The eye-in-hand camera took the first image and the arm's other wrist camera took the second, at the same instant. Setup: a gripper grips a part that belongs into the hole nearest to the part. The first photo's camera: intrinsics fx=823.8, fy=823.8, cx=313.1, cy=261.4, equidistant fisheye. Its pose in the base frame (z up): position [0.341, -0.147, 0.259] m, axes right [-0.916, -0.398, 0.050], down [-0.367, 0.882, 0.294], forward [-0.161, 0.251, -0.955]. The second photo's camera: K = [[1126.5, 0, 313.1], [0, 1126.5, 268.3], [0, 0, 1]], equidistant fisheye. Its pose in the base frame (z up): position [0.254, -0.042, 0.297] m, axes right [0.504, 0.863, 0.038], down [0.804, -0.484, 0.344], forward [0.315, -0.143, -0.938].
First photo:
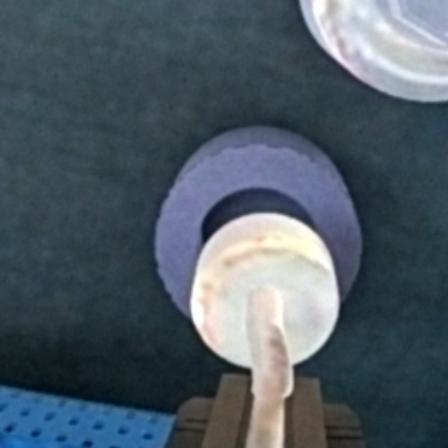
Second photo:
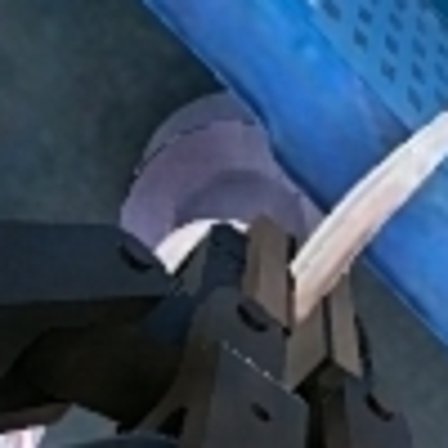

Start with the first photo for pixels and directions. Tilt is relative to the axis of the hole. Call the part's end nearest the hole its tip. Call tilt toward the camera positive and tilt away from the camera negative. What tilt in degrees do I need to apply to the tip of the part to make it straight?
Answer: -7°
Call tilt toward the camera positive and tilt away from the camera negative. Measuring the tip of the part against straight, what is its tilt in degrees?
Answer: +7°
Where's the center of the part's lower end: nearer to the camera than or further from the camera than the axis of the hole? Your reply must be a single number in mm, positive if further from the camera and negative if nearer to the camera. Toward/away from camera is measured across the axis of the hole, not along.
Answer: -3.0
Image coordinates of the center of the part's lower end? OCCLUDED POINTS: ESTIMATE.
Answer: (265, 274)
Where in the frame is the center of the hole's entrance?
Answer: (257, 247)
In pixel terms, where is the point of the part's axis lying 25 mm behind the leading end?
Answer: (264, 327)
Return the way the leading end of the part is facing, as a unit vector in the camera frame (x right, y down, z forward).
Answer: [-0.05, -0.41, 0.91]
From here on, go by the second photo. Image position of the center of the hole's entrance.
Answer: (237, 237)
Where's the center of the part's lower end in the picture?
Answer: (216, 290)
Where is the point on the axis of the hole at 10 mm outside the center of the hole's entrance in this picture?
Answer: (236, 251)
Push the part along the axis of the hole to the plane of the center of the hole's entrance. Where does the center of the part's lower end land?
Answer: (222, 241)
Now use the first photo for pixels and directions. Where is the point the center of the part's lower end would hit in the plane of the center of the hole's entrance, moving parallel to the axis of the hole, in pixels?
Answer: (266, 237)
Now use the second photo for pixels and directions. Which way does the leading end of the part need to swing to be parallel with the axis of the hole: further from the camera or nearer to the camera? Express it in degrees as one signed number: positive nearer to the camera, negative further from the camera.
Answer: 6
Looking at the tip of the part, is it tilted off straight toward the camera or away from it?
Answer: Away
